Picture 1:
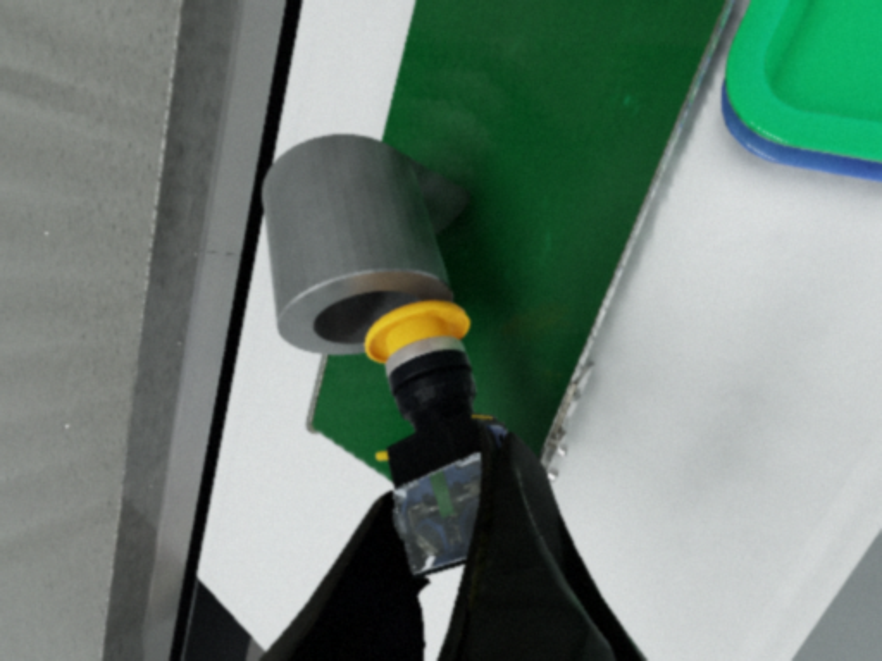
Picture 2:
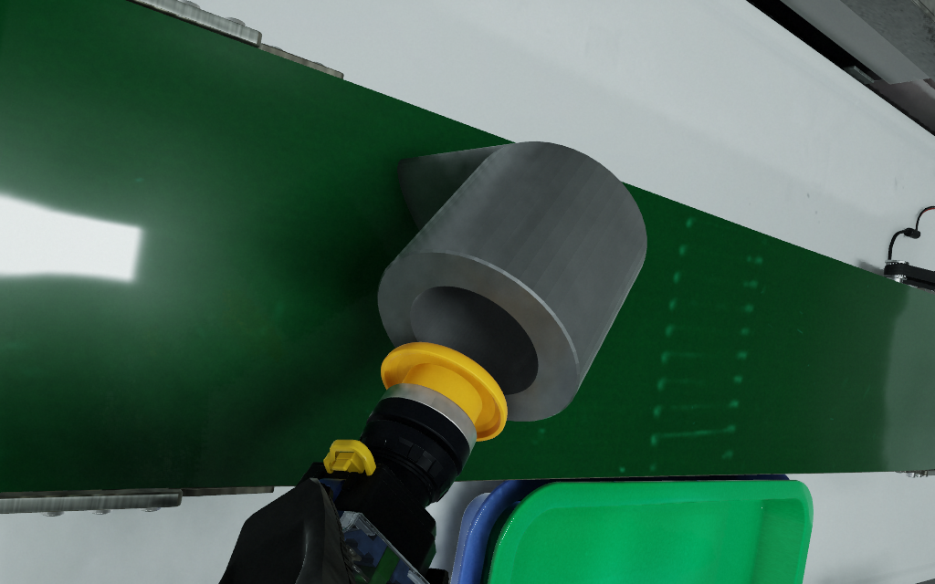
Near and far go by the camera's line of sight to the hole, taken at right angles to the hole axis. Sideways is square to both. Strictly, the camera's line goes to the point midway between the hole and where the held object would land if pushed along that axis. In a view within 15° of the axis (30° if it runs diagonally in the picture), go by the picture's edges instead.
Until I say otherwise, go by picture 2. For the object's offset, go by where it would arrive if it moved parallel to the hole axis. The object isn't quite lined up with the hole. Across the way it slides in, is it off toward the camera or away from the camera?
away
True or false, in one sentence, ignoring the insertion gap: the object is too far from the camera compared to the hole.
True, it is too far from the camera.
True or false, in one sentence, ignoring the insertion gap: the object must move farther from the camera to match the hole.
False, it must not move farther from the camera.
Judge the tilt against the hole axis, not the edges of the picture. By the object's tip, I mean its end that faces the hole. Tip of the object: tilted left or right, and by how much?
Left by 5.1°
